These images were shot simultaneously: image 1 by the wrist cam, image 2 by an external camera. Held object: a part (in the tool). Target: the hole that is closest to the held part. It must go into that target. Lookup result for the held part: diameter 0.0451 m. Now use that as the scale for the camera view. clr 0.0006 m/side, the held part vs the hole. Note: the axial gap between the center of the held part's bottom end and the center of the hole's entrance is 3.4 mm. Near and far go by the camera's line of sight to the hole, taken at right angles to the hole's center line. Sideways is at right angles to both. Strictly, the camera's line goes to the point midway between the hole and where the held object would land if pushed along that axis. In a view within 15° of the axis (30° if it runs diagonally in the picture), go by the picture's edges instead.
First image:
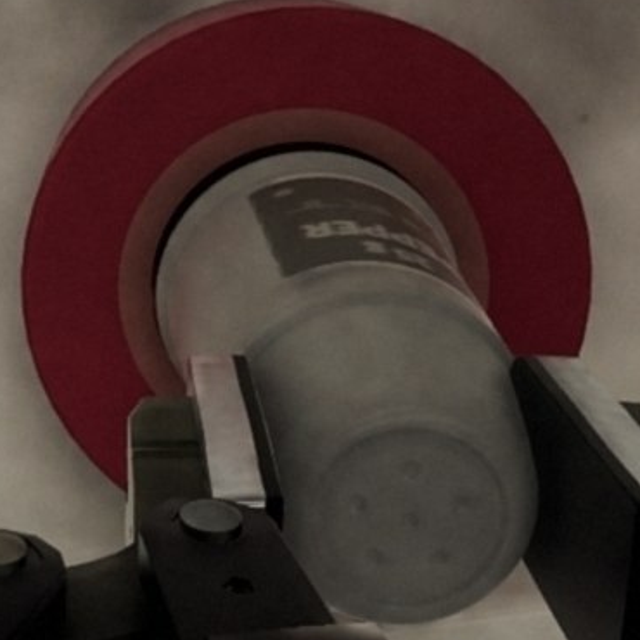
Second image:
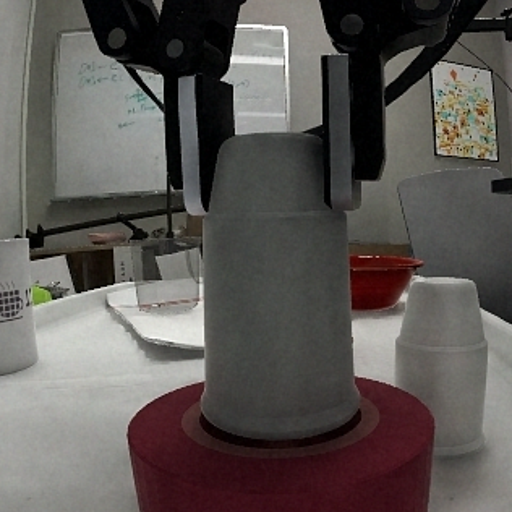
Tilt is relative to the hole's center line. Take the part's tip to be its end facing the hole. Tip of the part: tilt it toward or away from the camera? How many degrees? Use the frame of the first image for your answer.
Away, 4°

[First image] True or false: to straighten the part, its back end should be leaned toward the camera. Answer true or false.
true

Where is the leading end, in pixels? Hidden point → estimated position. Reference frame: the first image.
x=304, y=294

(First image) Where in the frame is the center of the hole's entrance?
x=301, y=289

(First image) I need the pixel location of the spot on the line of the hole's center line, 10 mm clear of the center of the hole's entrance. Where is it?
x=309, y=306

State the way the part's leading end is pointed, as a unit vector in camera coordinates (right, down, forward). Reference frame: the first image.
[0.07, -0.25, 0.97]

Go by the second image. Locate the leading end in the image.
x=280, y=402

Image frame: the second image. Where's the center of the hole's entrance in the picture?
x=280, y=413

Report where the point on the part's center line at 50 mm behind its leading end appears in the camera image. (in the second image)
x=275, y=224

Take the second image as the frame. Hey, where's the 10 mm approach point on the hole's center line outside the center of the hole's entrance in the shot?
x=279, y=380

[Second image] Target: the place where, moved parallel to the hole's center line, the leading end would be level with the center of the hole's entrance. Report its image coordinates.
x=280, y=413

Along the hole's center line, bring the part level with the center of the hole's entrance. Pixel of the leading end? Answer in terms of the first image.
x=302, y=288
